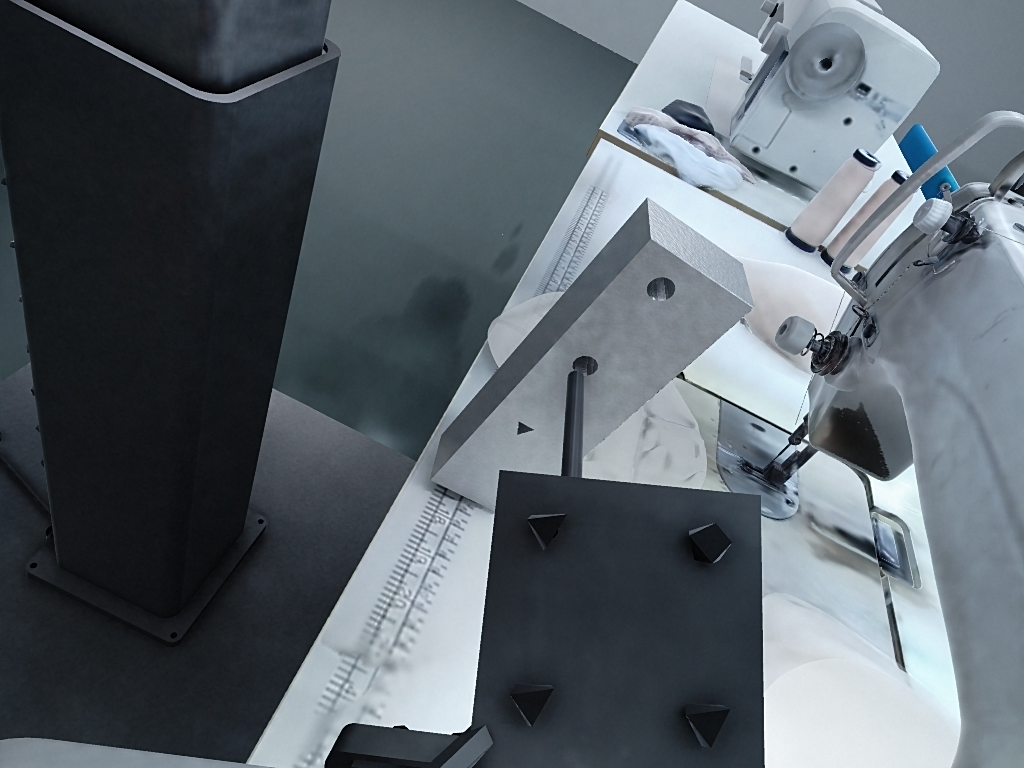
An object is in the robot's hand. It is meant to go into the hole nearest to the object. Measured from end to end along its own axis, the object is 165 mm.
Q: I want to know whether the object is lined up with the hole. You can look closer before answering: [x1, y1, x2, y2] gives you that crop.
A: [520, 330, 630, 440]
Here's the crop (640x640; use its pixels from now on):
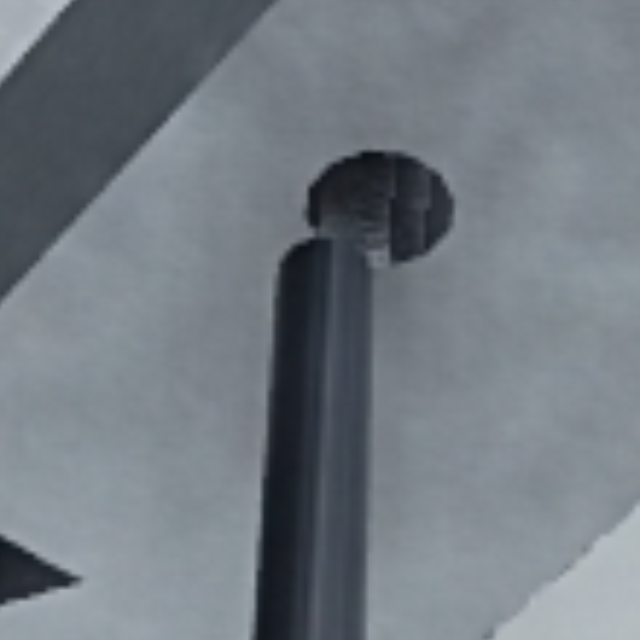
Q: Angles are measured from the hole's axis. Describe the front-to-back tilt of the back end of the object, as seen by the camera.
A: Leaning toward the camera
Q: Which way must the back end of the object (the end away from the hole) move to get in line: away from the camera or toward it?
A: Away from the camera
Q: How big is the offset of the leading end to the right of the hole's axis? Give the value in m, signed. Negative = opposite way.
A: -0.004
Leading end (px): (324, 279)
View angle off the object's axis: 29 deg
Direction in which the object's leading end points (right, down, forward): [0.10, -0.50, 0.86]
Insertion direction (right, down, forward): [0.11, -0.66, 0.75]
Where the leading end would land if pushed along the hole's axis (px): (328, 211)
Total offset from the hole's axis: 0.004 m
